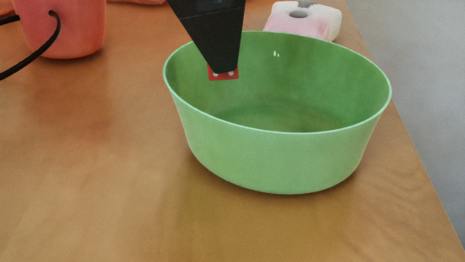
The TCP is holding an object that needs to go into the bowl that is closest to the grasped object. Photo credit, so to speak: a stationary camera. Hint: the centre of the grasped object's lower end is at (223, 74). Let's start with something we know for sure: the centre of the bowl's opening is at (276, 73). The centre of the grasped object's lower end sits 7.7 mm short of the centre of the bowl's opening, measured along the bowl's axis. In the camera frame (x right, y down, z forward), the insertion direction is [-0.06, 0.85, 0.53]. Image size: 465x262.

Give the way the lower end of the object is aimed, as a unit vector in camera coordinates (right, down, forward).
[0.04, 0.86, 0.51]
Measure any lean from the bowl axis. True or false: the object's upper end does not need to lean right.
false
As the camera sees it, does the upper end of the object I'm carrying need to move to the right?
Yes
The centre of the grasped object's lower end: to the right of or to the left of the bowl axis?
Left
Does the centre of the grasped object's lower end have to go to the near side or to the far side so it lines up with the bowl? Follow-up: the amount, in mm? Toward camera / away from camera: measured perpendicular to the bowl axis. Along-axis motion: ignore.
Far side, 22.3 mm
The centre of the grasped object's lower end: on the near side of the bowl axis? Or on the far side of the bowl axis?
Near side
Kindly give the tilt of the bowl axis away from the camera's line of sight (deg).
65 degrees
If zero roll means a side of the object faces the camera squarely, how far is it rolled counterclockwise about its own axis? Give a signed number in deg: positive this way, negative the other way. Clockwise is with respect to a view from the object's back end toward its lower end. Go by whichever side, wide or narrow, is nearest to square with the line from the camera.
2
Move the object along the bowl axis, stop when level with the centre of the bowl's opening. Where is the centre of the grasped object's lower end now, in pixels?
(222, 88)
